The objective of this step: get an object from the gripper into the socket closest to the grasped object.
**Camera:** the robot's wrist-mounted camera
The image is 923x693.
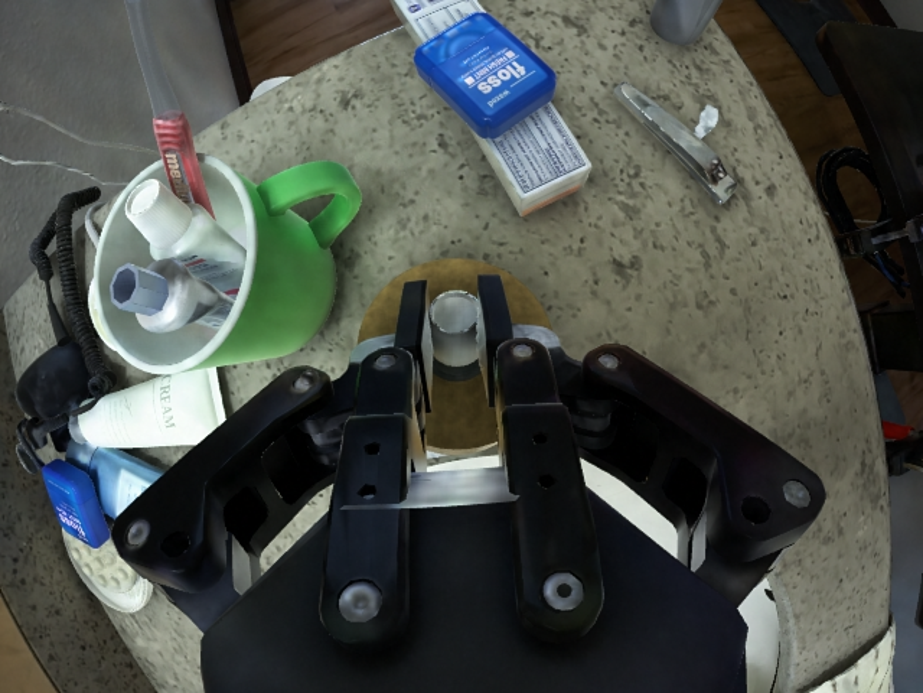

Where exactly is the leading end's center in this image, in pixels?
(457, 341)

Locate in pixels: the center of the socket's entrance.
(456, 347)

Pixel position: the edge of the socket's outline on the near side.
(453, 375)

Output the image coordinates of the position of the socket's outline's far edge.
(459, 320)

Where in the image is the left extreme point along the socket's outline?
(428, 344)

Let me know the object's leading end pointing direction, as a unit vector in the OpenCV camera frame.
[0.04, 0.44, 0.89]

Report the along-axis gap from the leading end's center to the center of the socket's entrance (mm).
8.6 mm

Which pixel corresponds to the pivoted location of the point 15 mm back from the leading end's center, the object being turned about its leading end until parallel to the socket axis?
(459, 326)

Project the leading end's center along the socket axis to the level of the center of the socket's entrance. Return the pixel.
(456, 349)

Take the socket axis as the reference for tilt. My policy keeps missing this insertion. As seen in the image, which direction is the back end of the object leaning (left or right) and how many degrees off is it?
Left, 5 degrees

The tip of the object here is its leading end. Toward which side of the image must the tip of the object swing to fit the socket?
Left

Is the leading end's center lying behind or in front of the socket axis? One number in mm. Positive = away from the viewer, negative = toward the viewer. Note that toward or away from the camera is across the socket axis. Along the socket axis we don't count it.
-0.7

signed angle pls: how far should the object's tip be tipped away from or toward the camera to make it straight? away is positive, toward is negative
+9°

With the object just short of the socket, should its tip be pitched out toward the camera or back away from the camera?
Back away from the camera
